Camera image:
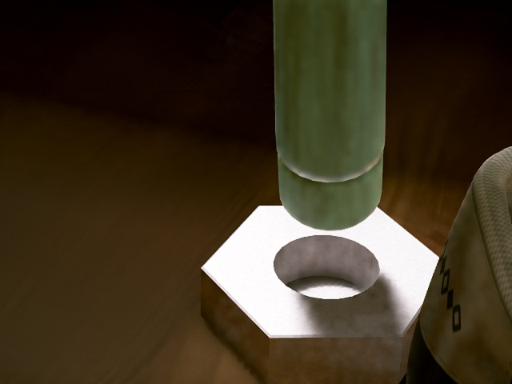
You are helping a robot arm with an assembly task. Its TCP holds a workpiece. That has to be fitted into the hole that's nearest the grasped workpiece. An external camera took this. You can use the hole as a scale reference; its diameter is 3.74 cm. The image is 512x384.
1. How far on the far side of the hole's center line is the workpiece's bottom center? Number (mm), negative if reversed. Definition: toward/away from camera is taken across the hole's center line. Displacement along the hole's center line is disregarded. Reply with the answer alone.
-0.1

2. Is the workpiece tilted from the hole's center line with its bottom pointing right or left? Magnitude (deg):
Right, 3°

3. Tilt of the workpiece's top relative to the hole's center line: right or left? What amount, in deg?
Left, 3°

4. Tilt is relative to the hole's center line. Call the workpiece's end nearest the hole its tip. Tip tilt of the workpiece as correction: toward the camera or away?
As correction, the tip should be tilted 15° toward the camera.
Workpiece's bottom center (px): [330, 194]
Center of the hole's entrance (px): [326, 265]
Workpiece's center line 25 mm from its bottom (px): [330, 144]
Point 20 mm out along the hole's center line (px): [329, 219]
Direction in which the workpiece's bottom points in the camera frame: [0.04, 0.66, 0.75]
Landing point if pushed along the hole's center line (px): [325, 265]
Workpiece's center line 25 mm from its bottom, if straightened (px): [334, 131]
